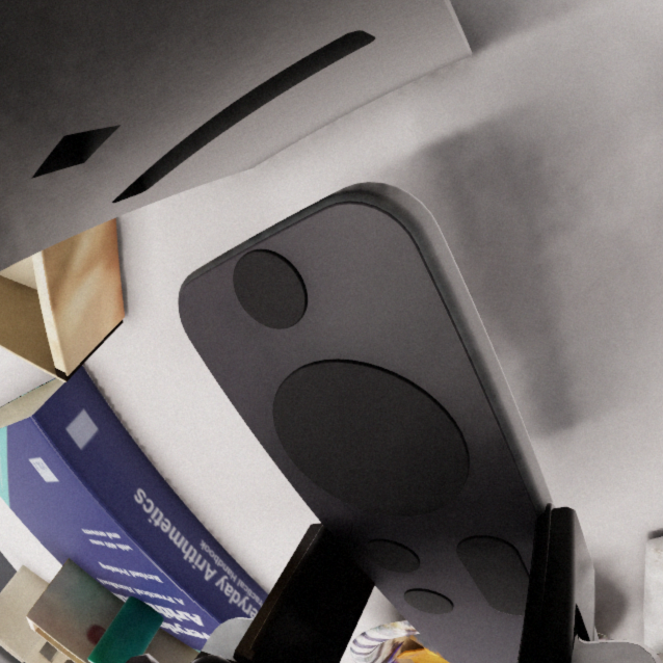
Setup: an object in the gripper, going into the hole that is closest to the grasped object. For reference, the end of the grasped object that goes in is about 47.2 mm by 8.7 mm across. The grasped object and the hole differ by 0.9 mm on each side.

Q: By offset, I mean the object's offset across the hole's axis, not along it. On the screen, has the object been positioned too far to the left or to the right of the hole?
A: It has been positioned too far to the left.
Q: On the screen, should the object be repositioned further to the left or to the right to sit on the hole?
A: It should be repositioned further to the right.
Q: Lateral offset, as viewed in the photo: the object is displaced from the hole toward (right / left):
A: Left
